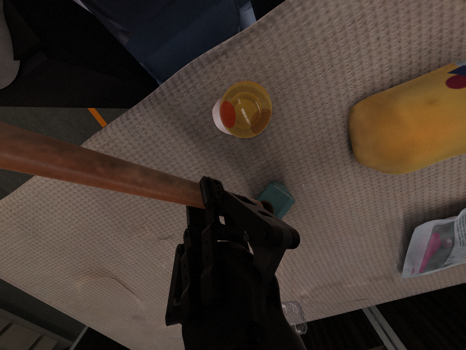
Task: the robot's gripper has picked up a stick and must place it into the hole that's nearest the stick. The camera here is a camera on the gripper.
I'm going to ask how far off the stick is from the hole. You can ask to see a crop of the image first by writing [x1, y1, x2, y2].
[200, 160, 300, 260]
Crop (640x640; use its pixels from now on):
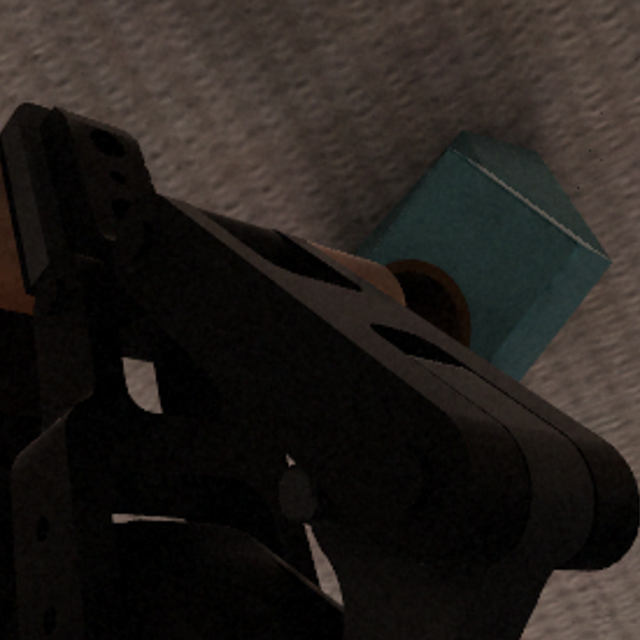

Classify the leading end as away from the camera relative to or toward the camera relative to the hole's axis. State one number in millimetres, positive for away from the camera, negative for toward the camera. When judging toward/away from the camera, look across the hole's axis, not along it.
3.5

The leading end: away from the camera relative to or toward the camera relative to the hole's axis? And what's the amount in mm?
away, 3.5 mm

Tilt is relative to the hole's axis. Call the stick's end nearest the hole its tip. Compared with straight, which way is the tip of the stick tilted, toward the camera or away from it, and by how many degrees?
Toward the camera, 12°
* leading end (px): [362, 319]
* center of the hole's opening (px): [405, 328]
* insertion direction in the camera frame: [0.63, 0.31, 0.71]
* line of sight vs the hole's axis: 29 deg
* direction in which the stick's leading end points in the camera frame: [0.77, 0.30, 0.56]
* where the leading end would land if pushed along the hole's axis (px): [392, 327]
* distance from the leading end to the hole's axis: 3.5 mm
